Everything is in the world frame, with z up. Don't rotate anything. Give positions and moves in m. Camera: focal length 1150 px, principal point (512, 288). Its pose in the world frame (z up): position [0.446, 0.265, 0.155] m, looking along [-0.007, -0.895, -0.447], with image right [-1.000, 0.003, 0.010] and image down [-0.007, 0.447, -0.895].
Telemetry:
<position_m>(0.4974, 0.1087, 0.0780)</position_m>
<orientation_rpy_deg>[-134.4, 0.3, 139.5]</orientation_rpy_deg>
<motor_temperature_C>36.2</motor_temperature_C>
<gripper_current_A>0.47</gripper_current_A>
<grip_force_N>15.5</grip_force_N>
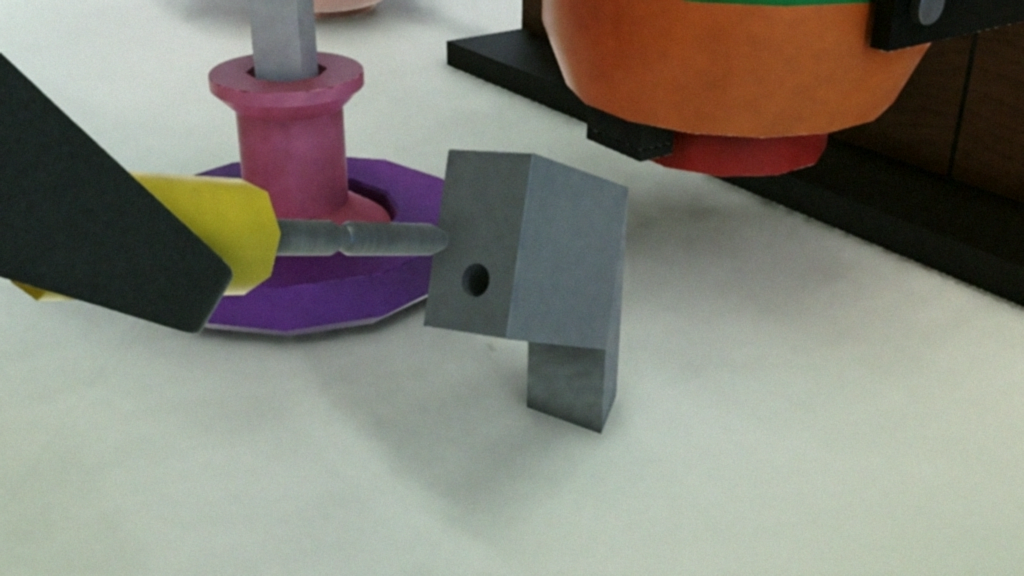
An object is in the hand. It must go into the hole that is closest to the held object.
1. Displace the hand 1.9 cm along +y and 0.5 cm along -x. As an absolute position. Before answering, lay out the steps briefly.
Now at (0.4974, 0.1087, 0.0780)
Move by (-0.0050, 0.0190, 0.0000)
x: 0.4974 - 0.0050 = 0.4924
y: 0.1087 + 0.0190 = 0.1277
z: 0.0780 + 0.0000 = 0.0780
Answer: (0.4924, 0.1277, 0.0780)

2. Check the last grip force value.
15.5 N
